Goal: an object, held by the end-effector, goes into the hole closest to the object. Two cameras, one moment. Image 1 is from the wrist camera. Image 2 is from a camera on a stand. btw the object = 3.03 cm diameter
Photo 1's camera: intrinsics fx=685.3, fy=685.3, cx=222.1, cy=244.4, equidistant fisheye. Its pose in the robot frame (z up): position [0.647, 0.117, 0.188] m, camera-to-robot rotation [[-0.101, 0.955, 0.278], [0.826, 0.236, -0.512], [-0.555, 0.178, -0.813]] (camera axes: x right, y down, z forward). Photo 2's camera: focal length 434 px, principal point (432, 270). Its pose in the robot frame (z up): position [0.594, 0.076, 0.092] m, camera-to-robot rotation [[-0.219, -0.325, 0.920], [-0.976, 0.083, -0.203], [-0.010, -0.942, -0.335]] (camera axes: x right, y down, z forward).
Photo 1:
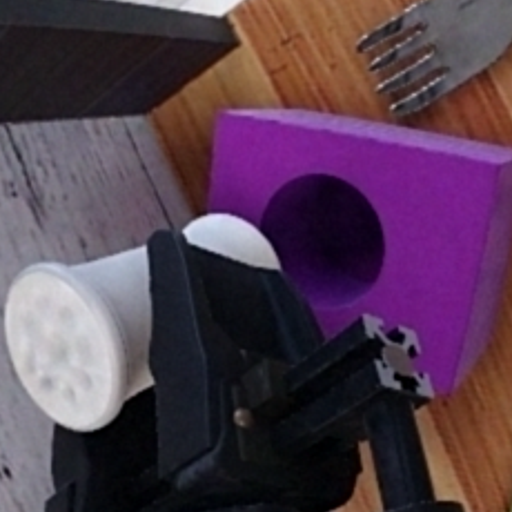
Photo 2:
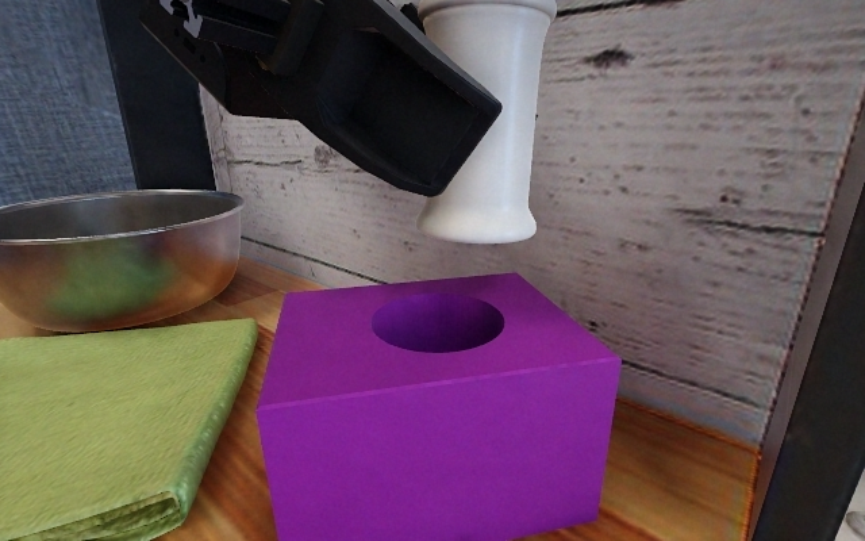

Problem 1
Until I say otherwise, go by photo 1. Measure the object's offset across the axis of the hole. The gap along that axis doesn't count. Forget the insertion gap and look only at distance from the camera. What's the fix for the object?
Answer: Move it toward the camera.
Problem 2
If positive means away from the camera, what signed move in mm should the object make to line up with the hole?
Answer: -14.1 mm
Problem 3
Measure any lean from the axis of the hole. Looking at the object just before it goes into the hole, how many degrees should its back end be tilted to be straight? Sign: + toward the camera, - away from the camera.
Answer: +3°
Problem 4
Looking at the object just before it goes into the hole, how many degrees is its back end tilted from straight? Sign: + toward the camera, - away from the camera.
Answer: -3°
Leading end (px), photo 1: (229, 279)
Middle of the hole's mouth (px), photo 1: (319, 243)
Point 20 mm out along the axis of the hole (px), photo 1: (278, 259)
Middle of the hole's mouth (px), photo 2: (437, 318)
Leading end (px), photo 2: (474, 231)
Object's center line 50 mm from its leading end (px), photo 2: (486, 8)
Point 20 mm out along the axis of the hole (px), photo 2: (437, 240)
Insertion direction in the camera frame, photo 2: [0.01, 0.94, 0.33]
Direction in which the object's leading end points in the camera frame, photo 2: [-0.02, 0.96, 0.29]
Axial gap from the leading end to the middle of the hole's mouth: 19.6 mm
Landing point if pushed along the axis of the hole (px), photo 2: (473, 301)
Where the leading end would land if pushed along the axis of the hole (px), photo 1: (272, 262)
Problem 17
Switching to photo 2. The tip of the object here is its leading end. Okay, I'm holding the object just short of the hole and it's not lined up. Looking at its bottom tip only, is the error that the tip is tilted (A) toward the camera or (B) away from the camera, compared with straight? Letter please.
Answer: A
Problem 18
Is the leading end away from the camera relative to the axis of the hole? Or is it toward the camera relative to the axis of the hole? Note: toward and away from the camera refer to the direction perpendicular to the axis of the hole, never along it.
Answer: Away
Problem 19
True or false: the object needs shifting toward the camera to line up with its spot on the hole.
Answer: True
